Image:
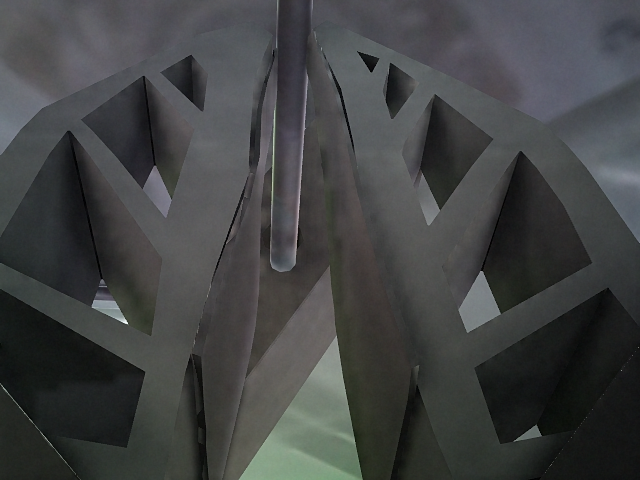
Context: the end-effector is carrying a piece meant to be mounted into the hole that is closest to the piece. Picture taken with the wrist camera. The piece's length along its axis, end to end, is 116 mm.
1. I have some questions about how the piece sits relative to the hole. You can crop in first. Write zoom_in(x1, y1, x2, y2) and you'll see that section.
zoom_in(170, 140, 410, 380)
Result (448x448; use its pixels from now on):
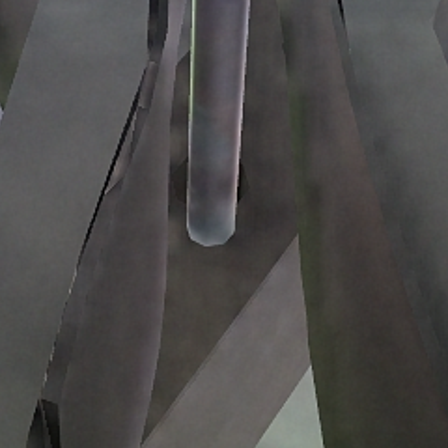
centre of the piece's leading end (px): (210, 228)
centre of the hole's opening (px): (210, 181)
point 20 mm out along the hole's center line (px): (216, 49)
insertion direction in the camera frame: [-0.07, 0.60, 0.80]
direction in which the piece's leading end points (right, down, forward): [-0.07, 0.69, 0.72]
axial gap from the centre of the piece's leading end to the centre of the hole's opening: 1 mm
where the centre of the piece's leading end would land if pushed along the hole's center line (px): (210, 236)
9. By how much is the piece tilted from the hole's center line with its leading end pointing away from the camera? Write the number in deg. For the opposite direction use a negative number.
-7
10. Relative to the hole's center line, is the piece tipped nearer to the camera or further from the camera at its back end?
further
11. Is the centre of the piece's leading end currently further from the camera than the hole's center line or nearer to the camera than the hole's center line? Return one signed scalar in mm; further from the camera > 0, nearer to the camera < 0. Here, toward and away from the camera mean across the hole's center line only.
-7
